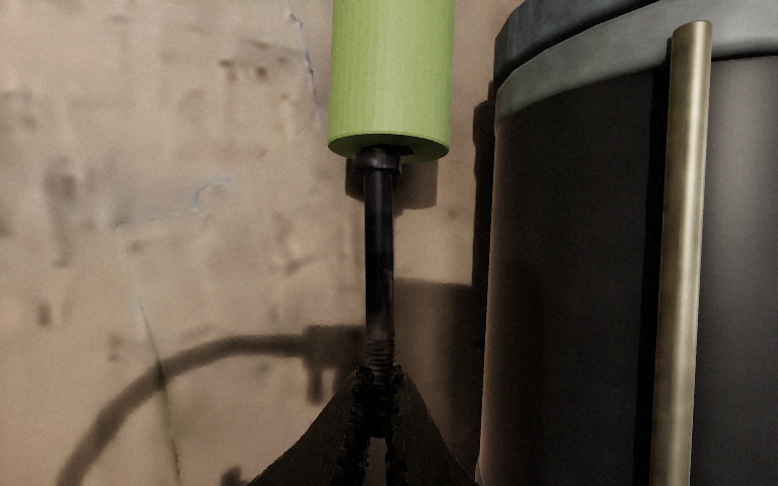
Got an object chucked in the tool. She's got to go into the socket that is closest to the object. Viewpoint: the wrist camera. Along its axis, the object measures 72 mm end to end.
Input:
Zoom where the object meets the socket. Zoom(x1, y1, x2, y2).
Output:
zoom(230, 120, 470, 360)
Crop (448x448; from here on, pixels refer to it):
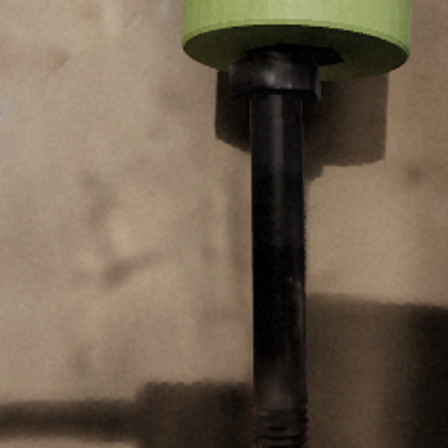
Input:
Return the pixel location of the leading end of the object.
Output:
(275, 62)
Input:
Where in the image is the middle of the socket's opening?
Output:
(295, 56)
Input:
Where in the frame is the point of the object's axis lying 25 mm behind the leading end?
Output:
(278, 238)
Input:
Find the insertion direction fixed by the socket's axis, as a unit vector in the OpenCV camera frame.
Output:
[0.04, -1.00, 0.01]
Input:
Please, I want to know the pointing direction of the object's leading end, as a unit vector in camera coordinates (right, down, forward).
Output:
[-0.02, -1.00, 0.06]
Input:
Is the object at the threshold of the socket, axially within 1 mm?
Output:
Yes
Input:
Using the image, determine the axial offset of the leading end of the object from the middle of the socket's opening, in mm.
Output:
1.0 mm
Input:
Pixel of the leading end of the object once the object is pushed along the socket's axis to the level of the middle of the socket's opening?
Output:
(275, 55)
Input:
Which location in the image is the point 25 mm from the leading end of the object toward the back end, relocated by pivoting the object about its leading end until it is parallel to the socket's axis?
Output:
(268, 238)
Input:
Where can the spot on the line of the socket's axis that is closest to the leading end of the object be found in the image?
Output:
(295, 63)
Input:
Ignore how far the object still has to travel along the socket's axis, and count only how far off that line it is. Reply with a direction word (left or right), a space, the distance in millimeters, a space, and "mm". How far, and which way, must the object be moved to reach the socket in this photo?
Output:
right 2.8 mm
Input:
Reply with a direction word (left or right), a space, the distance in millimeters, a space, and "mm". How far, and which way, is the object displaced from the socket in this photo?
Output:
left 2.8 mm
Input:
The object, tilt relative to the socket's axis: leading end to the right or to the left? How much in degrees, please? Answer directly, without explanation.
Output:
Left, 3 degrees
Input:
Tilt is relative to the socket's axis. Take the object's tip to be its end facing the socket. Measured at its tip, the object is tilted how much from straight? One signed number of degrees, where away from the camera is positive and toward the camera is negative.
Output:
+3°
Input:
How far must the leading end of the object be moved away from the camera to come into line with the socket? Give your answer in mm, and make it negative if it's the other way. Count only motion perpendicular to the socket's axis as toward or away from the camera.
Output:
0.1
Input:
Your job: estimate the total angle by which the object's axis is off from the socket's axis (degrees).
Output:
5 degrees
